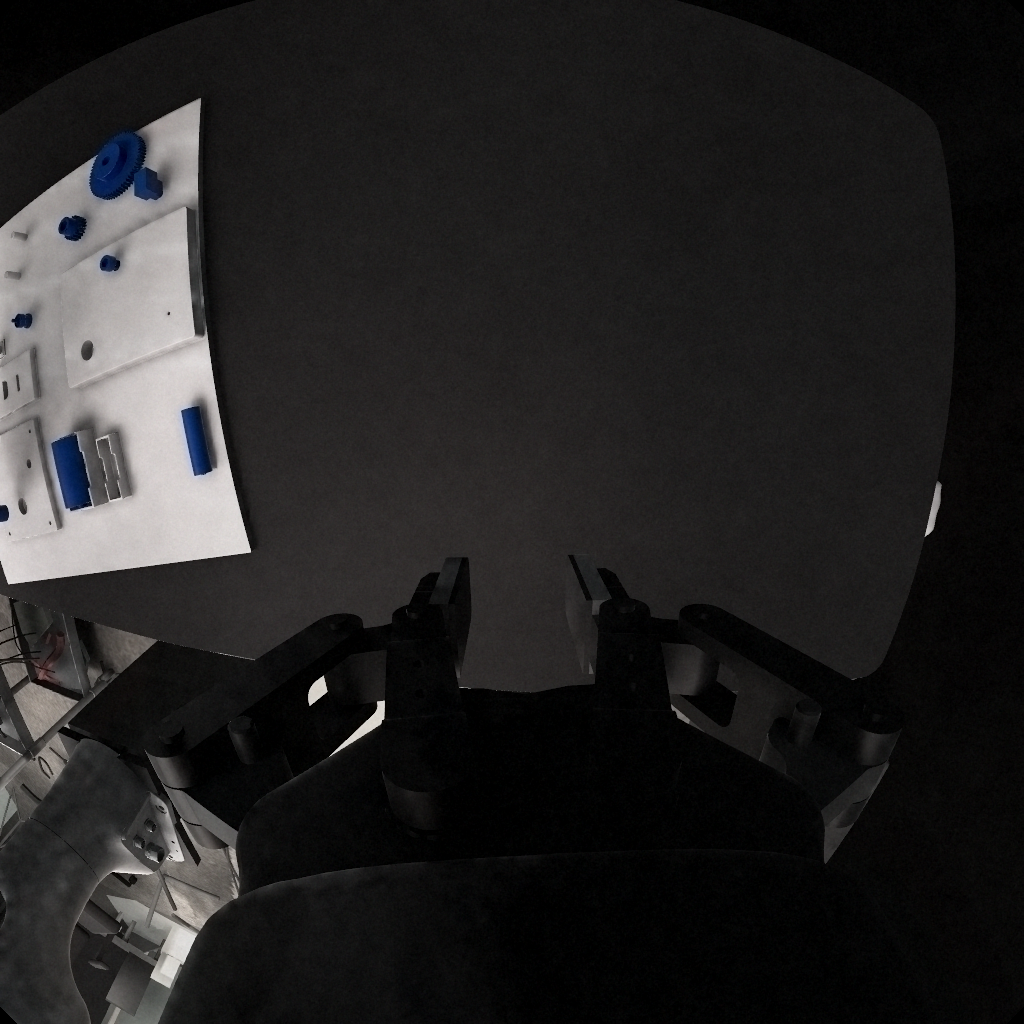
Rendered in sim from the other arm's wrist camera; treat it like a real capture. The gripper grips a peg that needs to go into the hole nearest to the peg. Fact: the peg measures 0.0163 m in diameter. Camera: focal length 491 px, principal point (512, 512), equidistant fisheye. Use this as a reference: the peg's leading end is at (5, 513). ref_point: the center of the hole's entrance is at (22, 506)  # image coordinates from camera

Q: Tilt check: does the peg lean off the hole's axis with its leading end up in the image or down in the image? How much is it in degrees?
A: Down, 9.1 degrees

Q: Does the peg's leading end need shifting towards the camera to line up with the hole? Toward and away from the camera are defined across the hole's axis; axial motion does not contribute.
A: Yes

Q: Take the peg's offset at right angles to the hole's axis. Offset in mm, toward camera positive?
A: -11 mm
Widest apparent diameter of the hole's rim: 17 px
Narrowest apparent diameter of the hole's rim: 8 px
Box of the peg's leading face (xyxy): [2, 504, 9, 521]
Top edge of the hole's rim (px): (20, 498)
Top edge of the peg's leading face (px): (4, 504)
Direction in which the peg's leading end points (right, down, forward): [-0.01, -0.11, 0.99]
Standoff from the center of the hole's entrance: 18 mm
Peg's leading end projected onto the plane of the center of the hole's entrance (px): (17, 508)
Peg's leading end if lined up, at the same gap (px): (10, 511)
